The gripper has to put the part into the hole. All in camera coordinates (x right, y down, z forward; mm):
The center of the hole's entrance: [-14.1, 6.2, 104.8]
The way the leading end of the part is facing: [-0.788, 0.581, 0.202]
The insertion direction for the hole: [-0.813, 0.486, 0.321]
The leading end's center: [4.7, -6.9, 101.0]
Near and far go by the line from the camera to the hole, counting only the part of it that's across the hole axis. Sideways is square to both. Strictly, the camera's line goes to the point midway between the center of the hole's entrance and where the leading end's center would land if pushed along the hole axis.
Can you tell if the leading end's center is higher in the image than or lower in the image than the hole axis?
Higher
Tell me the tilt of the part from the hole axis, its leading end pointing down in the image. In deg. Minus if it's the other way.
5
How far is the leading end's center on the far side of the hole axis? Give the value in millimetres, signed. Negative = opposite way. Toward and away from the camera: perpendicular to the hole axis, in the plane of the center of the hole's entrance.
4
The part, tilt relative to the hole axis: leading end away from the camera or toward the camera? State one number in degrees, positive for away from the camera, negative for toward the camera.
-7
